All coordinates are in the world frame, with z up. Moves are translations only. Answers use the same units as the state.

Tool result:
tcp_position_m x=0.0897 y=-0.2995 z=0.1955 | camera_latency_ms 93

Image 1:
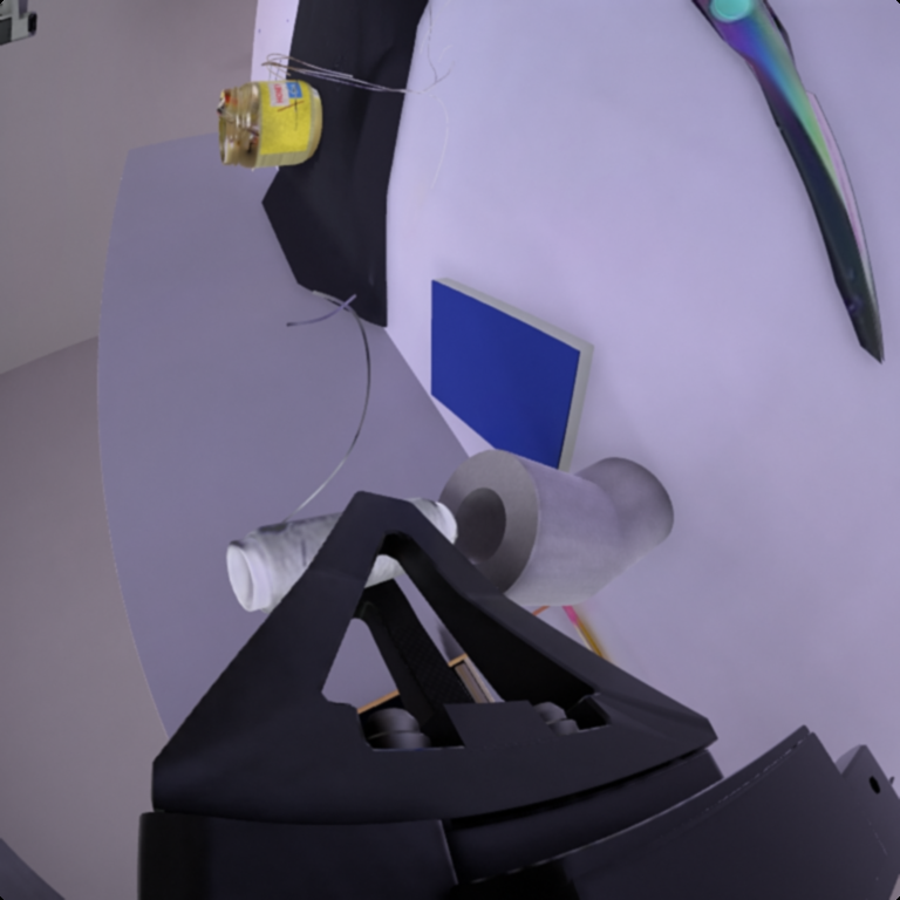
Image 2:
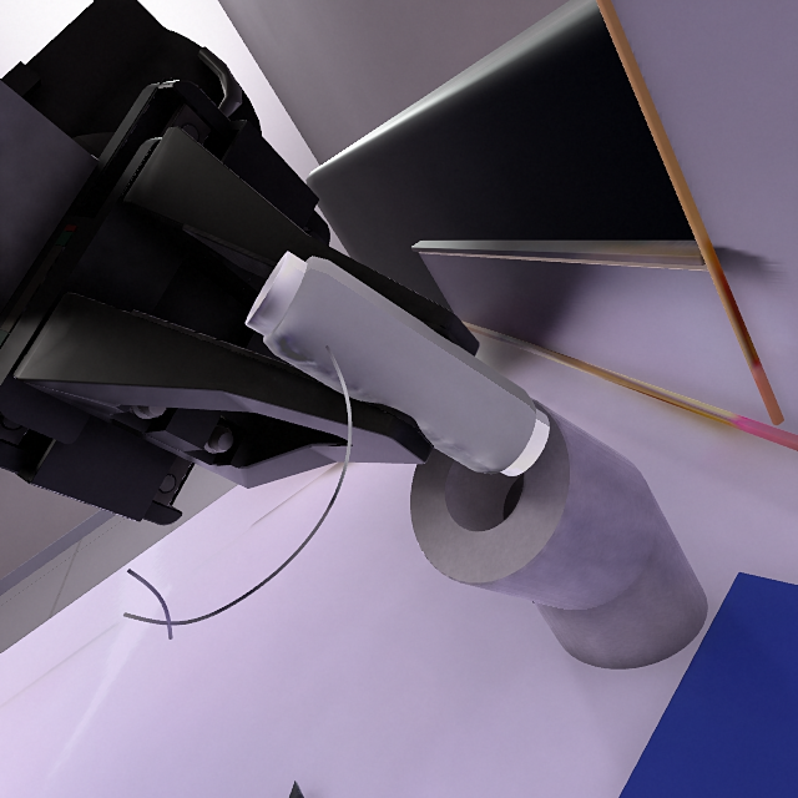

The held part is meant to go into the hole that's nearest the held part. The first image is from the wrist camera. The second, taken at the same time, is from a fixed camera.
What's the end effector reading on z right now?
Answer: 0.1955 m
